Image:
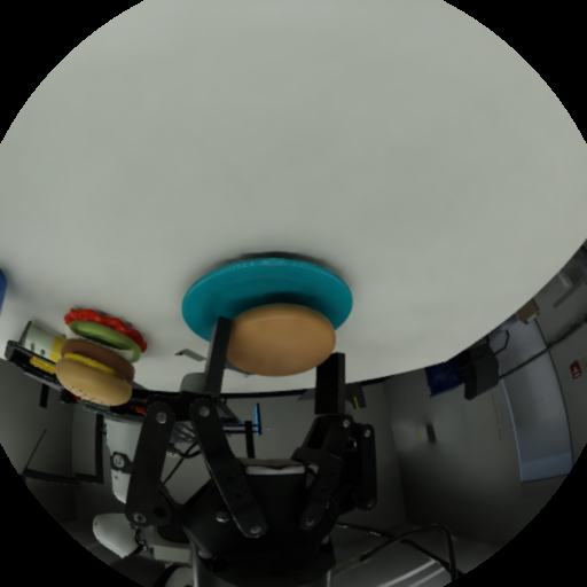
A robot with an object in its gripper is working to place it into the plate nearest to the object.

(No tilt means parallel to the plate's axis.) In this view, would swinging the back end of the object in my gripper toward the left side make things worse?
Yes
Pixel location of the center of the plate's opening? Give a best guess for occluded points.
(267, 320)
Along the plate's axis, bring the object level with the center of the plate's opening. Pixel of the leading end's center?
(277, 325)
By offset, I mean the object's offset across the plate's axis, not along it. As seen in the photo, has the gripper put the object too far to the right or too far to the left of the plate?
It has put it too far to the right.
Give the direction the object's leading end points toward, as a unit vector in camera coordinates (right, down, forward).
[-0.10, -0.68, 0.72]
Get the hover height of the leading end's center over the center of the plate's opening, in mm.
9
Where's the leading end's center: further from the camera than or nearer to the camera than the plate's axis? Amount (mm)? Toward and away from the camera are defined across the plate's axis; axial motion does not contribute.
7 mm further
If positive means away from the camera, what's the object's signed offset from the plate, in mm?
+7 mm
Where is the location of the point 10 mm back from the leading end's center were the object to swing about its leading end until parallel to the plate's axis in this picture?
(280, 355)
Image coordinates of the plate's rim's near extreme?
(262, 269)
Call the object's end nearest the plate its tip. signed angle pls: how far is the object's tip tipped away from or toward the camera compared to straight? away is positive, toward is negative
+11°
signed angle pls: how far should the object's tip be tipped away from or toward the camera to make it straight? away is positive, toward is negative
-11°
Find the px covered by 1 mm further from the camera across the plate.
0.8
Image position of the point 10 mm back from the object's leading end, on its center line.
(279, 353)
